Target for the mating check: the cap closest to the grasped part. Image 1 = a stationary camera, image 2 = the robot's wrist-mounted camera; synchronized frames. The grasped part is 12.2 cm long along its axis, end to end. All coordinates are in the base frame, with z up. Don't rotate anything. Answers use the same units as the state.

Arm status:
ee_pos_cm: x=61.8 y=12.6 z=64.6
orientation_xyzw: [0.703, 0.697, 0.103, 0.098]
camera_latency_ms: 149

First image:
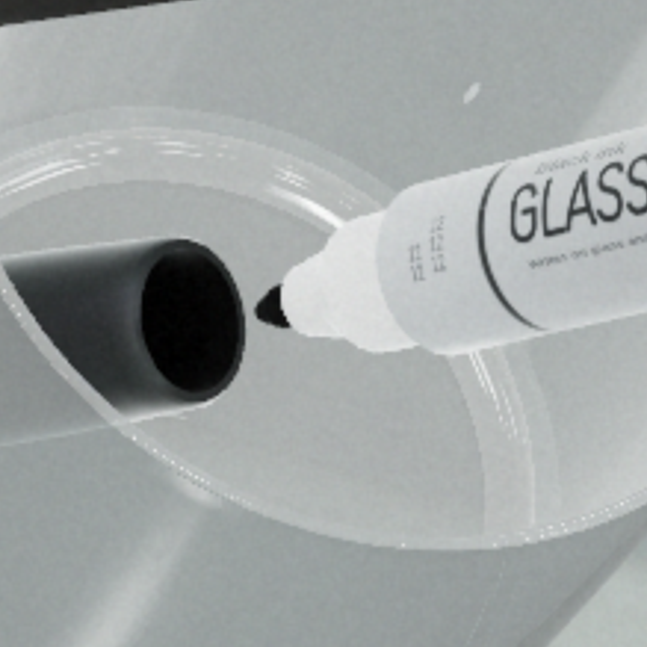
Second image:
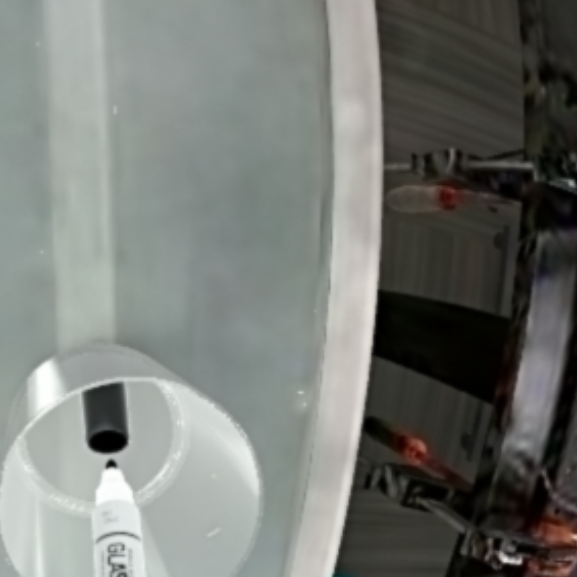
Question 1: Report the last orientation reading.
[0.703, 0.697, 0.103, 0.098]
